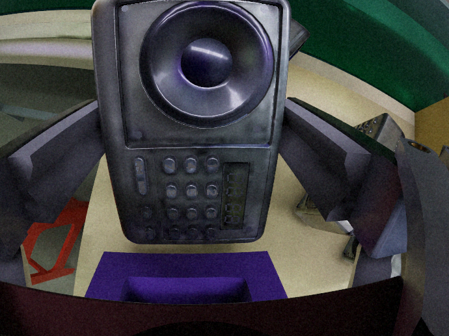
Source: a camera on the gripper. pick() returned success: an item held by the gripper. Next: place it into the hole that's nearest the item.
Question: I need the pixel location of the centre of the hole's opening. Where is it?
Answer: (185,298)
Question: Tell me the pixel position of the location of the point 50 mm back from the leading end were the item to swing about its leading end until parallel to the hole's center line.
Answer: (194,133)
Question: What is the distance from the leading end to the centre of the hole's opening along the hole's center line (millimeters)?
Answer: 33.9 mm
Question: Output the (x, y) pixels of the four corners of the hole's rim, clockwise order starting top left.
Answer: (125,276), (245,275), (257,319), (113,319)
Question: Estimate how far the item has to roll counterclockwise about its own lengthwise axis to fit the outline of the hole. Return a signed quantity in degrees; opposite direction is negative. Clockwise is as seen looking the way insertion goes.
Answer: 1
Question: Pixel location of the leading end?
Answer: (193,228)
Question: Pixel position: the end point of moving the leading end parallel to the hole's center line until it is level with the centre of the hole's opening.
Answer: (193,275)
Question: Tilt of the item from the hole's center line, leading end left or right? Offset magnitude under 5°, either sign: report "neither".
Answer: neither
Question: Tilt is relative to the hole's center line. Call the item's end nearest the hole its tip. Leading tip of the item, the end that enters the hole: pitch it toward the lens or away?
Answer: Toward the lens
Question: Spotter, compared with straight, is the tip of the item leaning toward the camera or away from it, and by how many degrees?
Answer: Away from the camera, 9°
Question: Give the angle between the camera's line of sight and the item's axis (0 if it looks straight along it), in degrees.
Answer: 49°
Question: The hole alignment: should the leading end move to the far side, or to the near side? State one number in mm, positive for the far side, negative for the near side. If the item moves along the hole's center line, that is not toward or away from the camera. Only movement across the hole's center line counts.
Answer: -19.4
